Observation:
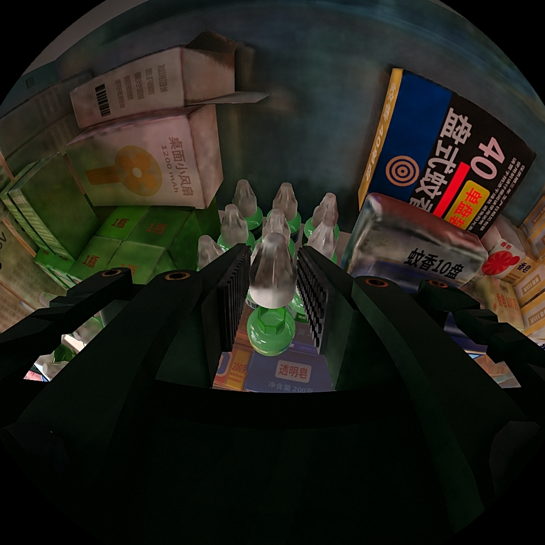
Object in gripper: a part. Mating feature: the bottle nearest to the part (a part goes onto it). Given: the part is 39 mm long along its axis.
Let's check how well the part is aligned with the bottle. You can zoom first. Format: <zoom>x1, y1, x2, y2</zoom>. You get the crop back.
<zoom>210, 210, 360, 360</zoom>
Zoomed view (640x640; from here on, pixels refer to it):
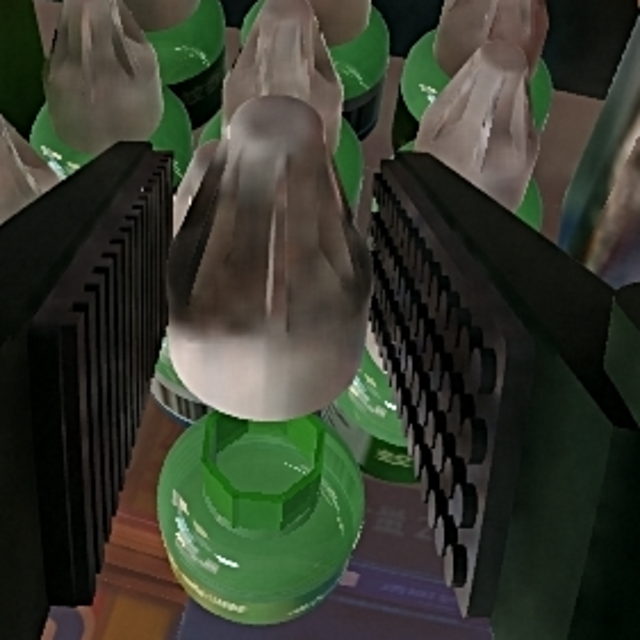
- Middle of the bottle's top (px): (263, 444)
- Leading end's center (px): (266, 339)
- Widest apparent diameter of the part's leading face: 195 px
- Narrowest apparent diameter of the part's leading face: 156 px
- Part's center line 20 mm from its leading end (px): (271, 239)
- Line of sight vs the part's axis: 37°
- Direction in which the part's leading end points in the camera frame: [-0.03, 0.66, 0.75]
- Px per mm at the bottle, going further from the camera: 5.5
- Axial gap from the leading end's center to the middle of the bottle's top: 0.0326 m
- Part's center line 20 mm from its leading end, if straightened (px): (270, 258)
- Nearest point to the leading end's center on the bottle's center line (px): (268, 353)
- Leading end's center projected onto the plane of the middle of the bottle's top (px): (262, 432)
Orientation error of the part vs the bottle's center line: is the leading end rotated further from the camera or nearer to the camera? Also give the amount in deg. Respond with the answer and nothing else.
8° nearer
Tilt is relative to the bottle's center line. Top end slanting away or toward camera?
away
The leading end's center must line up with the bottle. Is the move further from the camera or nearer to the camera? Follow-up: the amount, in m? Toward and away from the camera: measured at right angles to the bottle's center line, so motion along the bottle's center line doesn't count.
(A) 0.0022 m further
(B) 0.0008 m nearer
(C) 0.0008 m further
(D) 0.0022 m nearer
D
